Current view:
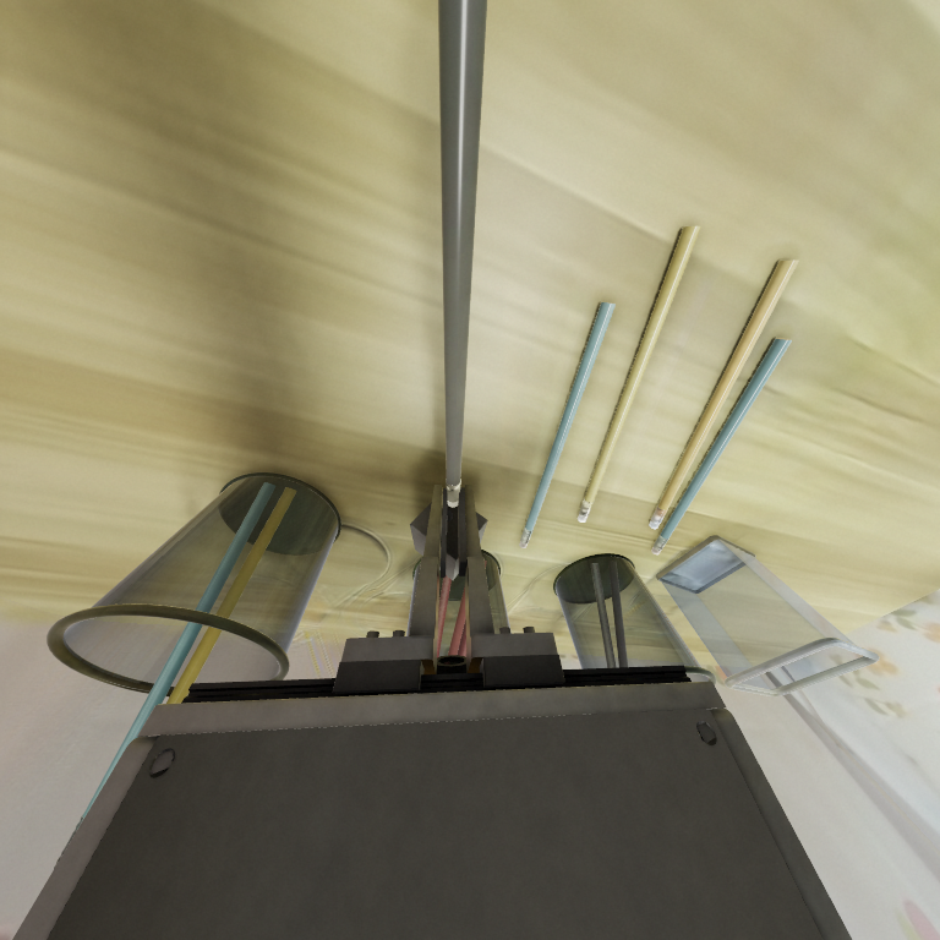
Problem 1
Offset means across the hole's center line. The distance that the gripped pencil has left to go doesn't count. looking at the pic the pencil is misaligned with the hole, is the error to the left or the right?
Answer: to the right
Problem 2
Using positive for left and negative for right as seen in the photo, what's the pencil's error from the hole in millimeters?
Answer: -3 mm
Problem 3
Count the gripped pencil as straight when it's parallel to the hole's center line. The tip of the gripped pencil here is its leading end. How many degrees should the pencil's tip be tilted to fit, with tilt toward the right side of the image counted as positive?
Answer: -2°
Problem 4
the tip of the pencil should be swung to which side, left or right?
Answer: left
